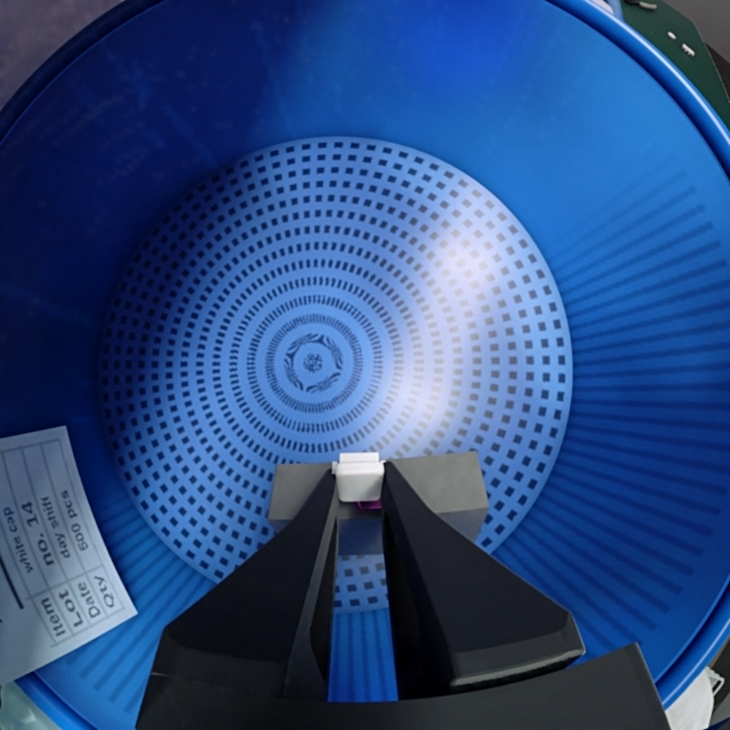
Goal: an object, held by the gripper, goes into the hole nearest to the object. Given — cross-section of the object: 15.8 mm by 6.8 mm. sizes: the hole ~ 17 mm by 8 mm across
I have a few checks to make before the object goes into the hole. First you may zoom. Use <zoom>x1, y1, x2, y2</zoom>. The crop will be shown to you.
<zoom>250, 410, 430, 590</zoom>
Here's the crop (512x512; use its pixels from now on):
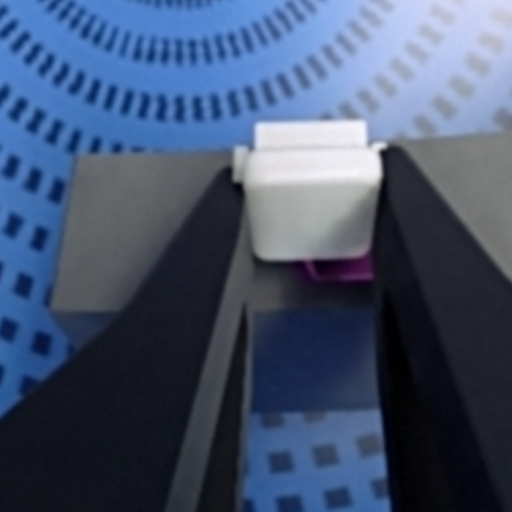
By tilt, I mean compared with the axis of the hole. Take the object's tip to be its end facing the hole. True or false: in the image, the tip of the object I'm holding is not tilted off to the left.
False
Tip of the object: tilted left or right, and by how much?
Left by 5°
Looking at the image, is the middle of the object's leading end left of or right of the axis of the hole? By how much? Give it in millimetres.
6.9 mm left
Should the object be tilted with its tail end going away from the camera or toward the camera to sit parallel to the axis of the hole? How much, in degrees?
9° away
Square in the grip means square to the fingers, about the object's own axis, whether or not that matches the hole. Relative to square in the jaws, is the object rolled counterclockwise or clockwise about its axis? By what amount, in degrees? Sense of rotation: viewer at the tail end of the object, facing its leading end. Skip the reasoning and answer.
1° counterclockwise
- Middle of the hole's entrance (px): (372, 249)
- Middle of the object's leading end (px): (310, 235)
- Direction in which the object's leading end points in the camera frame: [-0.02, 0.66, 0.75]
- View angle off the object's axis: 21°
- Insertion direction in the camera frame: [0.10, 0.75, 0.65]
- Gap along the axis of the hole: 4.9 mm
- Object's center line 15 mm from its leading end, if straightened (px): (294, 168)
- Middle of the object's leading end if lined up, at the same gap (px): (369, 230)
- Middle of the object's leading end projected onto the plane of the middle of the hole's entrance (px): (315, 254)
